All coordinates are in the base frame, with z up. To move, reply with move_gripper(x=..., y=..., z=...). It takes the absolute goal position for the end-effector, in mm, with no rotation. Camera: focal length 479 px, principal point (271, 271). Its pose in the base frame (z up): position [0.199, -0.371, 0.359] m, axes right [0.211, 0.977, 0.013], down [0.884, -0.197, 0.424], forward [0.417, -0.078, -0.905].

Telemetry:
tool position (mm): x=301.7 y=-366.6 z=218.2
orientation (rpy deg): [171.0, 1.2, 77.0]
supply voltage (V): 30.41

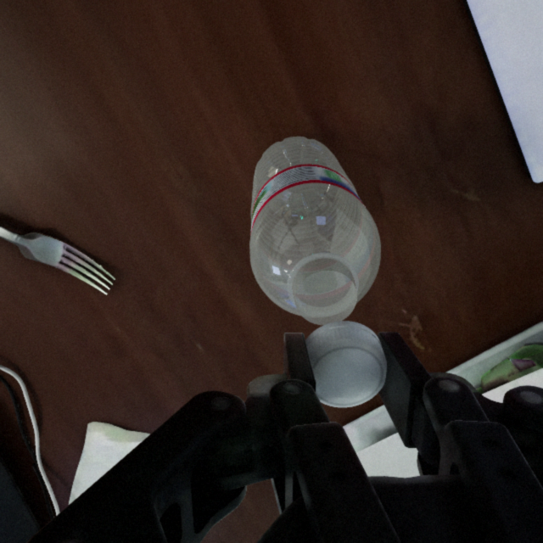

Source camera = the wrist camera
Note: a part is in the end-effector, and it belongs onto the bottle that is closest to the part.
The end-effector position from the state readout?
x=301.7 y=-366.6 z=218.2
